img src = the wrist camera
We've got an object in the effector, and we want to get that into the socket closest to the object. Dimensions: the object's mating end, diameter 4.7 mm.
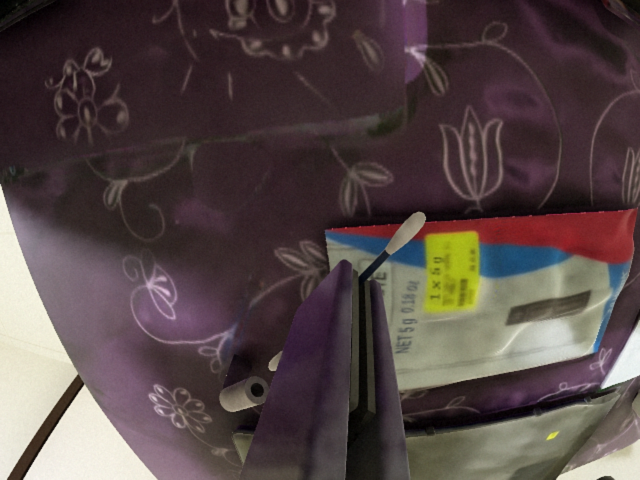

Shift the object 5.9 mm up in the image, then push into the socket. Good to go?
Not yet. That move goes the wrong way. Swing the object's tail end 13 degrees down in the image and 5 degrees closer to the camera, pivoting on its leading end. Shift the object 5.9 mm down in the image. Then guide it straight in.
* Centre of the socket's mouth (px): (257, 389)
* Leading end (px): (270, 368)
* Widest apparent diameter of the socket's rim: 15 px
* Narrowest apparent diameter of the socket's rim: 13 px
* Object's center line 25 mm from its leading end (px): (307, 333)
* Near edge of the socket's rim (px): (251, 392)
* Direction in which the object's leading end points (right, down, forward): [-0.58, 0.70, 0.41]
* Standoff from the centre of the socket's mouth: 14.8 mm
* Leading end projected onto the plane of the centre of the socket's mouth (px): (251, 377)
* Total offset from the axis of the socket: 5.9 mm
